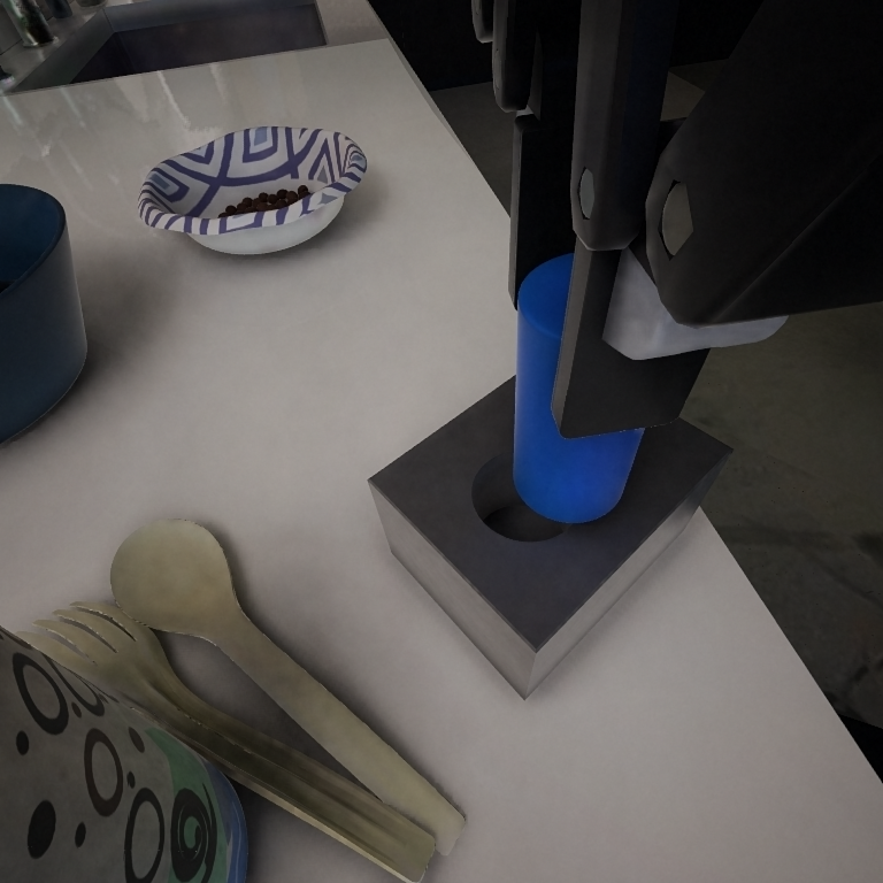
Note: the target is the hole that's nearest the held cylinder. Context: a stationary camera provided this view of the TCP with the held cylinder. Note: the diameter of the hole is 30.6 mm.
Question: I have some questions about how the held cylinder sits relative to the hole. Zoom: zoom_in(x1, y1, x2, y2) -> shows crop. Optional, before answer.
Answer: zoom_in(380, 260, 750, 630)
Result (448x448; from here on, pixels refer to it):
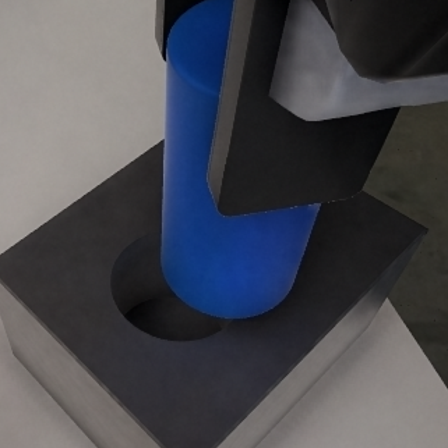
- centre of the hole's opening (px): (176, 282)
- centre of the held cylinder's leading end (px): (226, 262)
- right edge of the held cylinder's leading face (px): (295, 272)
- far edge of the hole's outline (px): (185, 231)
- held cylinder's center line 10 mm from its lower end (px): (231, 235)
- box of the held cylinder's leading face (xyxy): [160, 212, 294, 319]
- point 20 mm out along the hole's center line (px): (181, 228)
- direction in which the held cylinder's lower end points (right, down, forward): [0.10, 0.63, 0.77]
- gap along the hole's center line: 3.6 mm
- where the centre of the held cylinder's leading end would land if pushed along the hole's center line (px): (225, 271)
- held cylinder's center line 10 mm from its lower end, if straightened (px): (232, 235)
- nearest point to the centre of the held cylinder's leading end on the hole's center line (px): (177, 273)
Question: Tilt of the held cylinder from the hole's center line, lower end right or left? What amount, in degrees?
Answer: right, 1 deg
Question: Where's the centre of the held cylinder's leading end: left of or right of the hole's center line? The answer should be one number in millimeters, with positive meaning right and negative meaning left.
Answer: 10.5
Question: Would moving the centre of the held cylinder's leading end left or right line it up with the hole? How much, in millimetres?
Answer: left, 10.5 mm
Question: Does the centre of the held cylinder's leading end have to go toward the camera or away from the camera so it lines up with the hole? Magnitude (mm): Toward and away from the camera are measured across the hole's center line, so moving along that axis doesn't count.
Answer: toward, 5.3 mm
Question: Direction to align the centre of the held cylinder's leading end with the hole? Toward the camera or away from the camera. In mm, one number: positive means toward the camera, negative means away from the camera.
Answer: 5.3
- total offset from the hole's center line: 11.8 mm
